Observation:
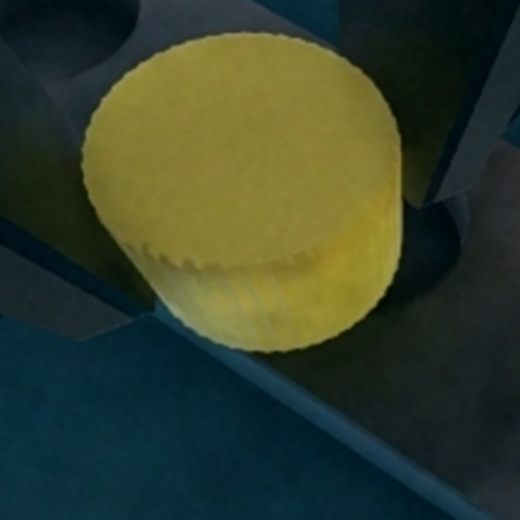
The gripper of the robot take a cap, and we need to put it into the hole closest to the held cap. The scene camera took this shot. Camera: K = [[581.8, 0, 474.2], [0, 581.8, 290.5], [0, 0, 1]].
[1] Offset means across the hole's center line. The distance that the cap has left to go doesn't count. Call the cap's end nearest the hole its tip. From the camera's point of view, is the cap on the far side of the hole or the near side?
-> The near side
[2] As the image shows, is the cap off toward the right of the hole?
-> No
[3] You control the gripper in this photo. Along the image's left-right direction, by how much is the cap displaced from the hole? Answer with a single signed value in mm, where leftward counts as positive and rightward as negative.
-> +9.7 mm
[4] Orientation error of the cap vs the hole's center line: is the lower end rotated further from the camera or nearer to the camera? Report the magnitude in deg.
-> 0 degrees
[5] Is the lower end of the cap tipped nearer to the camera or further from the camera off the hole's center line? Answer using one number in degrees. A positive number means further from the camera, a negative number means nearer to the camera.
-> 0
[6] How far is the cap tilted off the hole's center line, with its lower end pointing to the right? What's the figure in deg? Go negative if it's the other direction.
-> 0
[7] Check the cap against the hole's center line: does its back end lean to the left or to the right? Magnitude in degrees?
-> 0 degrees
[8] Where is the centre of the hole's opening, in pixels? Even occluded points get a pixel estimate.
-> [353, 208]
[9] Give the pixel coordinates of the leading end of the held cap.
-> [281, 240]
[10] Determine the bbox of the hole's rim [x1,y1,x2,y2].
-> [229, 119, 468, 314]
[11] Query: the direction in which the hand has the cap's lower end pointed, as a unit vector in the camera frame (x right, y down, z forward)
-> [-0.12, 0.44, 0.89]
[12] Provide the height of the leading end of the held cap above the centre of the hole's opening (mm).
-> 1.4 mm
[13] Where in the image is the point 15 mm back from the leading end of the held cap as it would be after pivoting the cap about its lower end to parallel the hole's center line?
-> [255, 164]
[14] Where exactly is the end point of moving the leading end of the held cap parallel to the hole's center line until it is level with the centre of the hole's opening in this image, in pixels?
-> [282, 246]
